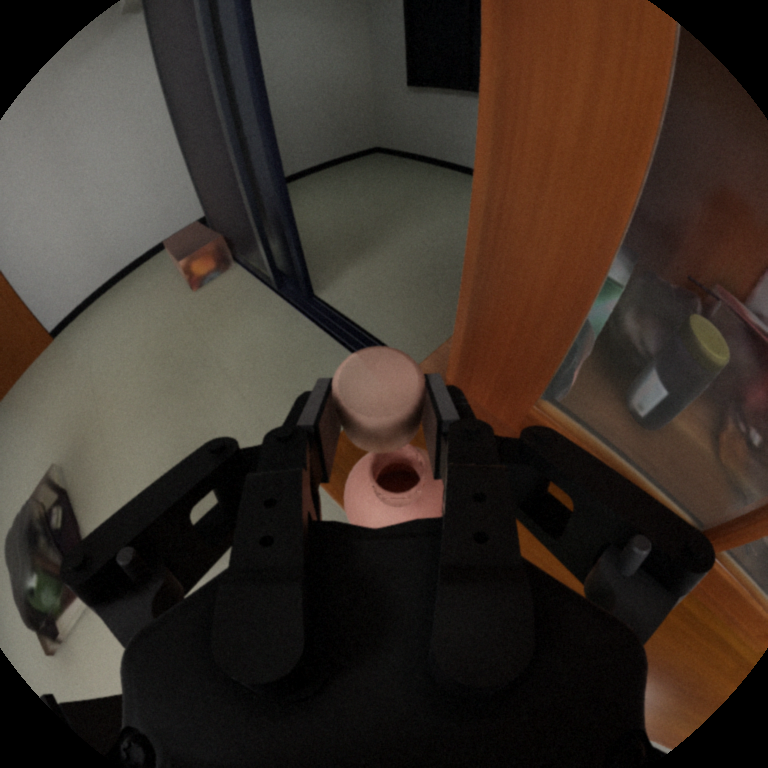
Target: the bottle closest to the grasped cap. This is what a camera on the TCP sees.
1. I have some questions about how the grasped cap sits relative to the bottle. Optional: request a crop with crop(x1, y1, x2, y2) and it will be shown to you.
crop(280, 360, 470, 550)
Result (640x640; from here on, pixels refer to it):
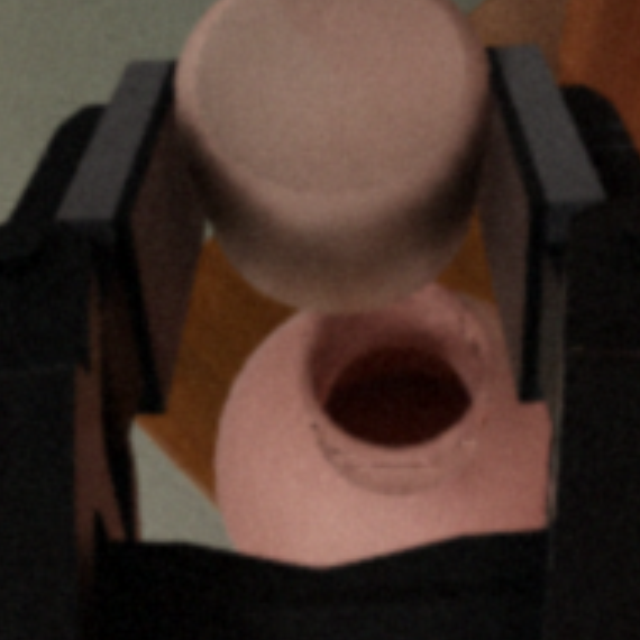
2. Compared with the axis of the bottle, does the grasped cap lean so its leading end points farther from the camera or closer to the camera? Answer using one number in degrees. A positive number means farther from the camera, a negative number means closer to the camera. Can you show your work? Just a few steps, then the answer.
Leading end at (340, 186)
20 mm back along its center line: (333, 107)
If it were straight, that would be at (329, 98)
The difference has a component of 9.5 px closer to the camera
At about 7.72 px/mm, that's 9.5 / 7.72 = 1.2 mm
Its back end leans asin(1.2 / 20) = 3° that way, so its leading end points farther from the camera
Final answer: 3
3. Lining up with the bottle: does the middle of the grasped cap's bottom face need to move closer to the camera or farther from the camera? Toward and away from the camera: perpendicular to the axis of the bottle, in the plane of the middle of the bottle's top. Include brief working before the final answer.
Leading end at (340, 186), bottle at (395, 364)
Gap along the axis ≈ 36.3 mm
Pushed straight on, it lands at (355, 298)
Its miss has a component of 69.4 px farther from the camera
Scale that way ≈ 6.11 px/mm
Offset = 69.4 / 6.11 = 11.4 mm
Final answer: closer
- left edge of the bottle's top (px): (295, 373)
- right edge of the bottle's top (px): (495, 354)
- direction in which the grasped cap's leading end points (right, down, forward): [0.03, 0.51, 0.86]
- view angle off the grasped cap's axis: 25°
